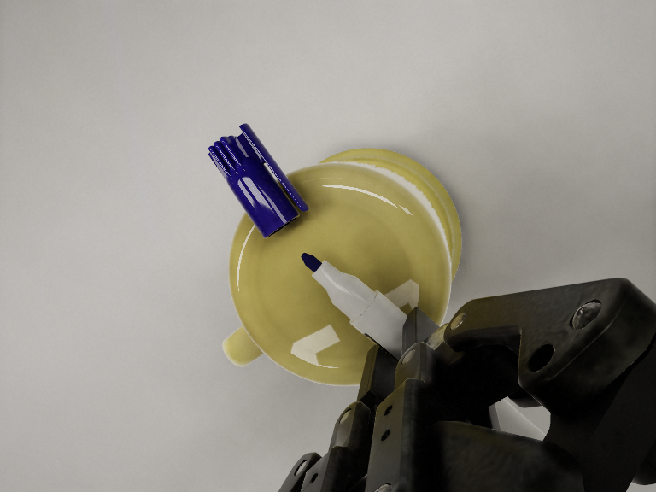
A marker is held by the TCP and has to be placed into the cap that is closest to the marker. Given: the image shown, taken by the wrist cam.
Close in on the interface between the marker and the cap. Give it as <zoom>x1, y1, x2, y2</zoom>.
<zoom>230, 200, 360, 330</zoom>
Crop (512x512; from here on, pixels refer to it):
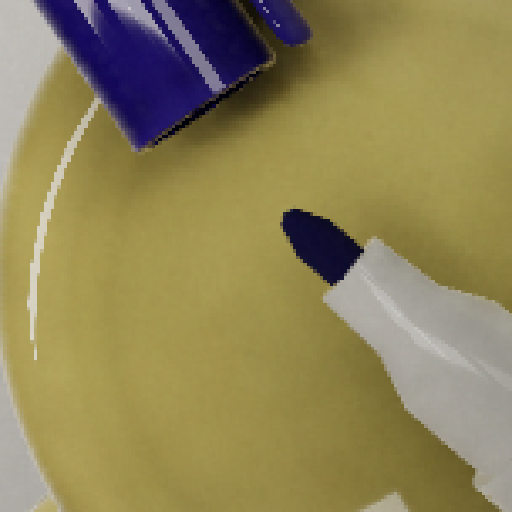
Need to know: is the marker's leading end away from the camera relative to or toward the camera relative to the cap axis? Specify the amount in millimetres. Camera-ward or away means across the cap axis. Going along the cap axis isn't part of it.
Hard to tell from this view: probably between 25 mm toward and 4 mm away. I'd look again from closer, or from another side.
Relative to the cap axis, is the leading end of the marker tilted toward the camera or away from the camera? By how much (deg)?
Toward, 1°
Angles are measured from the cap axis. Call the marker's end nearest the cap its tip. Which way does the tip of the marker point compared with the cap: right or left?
Left
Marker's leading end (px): (283, 212)
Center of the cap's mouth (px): (207, 106)
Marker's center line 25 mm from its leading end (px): (498, 395)
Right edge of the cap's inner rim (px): (266, 65)
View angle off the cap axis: 87°
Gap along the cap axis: 12 mm
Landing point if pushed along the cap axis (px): (206, 102)
